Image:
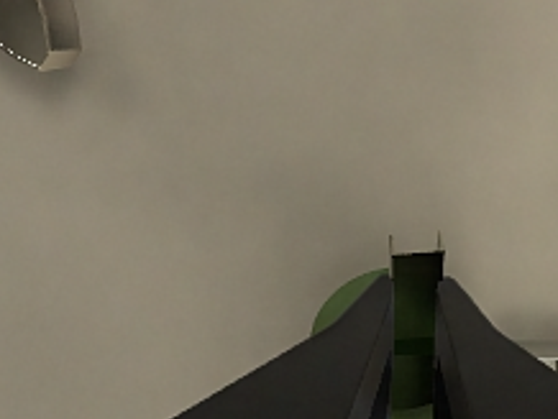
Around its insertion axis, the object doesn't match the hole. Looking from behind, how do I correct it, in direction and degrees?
Clockwise by 9°
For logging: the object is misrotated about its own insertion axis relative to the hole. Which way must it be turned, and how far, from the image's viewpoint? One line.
clockwise 9 degrees
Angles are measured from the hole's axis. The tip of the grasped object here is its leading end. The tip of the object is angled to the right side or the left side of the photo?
It is angled to the left side.
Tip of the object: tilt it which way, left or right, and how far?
4° to the right
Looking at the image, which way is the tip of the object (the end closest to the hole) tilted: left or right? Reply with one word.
left
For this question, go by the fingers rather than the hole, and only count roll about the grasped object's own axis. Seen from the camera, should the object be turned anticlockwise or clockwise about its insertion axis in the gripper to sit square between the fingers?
Clockwise
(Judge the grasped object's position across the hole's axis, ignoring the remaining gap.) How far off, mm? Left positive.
-3.3 mm
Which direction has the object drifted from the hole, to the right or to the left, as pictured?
It has drifted to the right.
